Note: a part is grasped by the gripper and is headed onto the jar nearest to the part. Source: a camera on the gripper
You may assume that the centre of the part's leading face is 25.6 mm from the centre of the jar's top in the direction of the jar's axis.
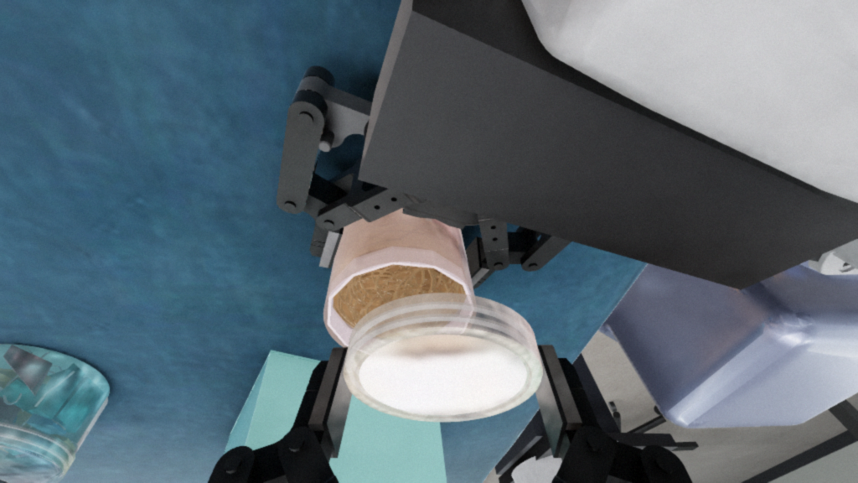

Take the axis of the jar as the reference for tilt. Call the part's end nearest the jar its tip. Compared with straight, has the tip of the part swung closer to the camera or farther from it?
closer
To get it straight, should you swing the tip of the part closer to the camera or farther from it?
farther
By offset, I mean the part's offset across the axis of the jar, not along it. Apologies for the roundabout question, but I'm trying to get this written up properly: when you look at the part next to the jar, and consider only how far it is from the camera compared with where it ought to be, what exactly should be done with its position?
Move it farther from the camera
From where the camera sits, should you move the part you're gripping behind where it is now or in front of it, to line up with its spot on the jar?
Behind
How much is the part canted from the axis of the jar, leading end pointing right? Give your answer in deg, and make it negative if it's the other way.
6
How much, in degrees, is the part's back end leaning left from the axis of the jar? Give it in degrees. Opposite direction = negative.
6
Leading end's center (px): (441, 351)
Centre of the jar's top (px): (399, 316)
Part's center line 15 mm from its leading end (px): (442, 384)
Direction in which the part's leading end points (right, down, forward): [0.01, -0.67, 0.74]
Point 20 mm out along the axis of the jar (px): (400, 350)
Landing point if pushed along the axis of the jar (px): (435, 308)
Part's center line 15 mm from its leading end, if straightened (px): (446, 382)
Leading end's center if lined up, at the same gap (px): (400, 361)
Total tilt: 7°
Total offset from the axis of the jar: 1.9 cm
